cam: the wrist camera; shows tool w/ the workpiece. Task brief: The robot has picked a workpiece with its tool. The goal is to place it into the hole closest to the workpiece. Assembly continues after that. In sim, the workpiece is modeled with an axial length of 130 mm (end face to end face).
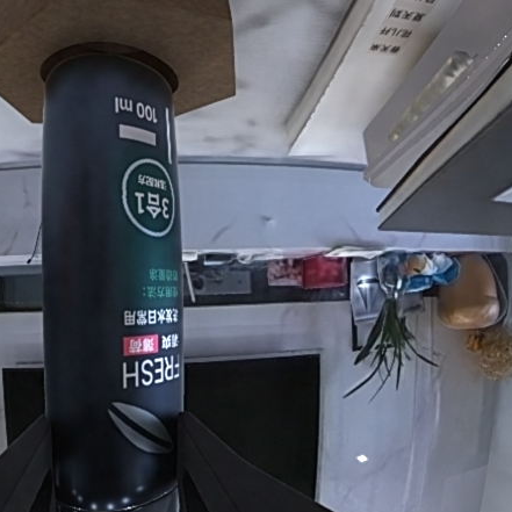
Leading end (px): (110, 78)
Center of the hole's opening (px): (111, 79)
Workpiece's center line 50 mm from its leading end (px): (113, 253)
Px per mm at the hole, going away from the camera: 1.7
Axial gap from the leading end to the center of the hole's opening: 1.9 mm
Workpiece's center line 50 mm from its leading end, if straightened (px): (116, 252)
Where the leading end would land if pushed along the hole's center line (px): (110, 72)
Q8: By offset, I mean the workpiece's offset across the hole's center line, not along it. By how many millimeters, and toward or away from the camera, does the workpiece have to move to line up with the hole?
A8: 3.6 mm away from the camera.
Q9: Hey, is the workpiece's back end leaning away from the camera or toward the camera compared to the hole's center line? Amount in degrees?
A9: Away, 1 degree
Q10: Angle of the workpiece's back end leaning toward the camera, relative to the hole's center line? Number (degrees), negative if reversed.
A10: -1
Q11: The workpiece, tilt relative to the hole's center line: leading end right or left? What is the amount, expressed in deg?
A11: Right, 1 degree
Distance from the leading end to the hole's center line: 3.6 mm
